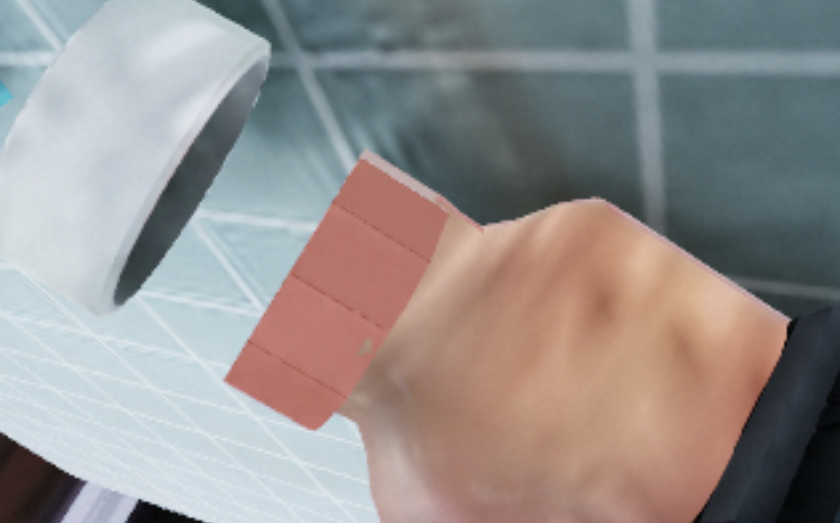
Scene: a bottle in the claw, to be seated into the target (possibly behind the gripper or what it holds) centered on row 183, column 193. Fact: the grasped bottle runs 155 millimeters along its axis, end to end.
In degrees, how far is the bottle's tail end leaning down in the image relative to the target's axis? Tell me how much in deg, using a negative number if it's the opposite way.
1
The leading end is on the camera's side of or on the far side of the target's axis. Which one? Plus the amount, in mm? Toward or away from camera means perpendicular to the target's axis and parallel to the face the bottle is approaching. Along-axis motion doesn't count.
Hard to tell from this view: somewhere between 12.0 mm to the camera's side and 1.0 mm to the camera's side. I'd look again from closer, or from another side.
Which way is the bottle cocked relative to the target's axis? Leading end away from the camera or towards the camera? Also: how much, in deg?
1° away
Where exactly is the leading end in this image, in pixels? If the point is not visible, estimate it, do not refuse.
(293, 263)
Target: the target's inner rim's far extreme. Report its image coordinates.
(206, 192)
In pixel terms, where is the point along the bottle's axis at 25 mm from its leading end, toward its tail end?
(450, 357)
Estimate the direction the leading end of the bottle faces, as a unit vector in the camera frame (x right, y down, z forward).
[-0.84, -0.51, -0.15]
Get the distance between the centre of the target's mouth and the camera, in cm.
10.3 cm
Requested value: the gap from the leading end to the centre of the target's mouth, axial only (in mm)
16.6
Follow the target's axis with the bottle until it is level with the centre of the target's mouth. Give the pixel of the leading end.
(180, 198)
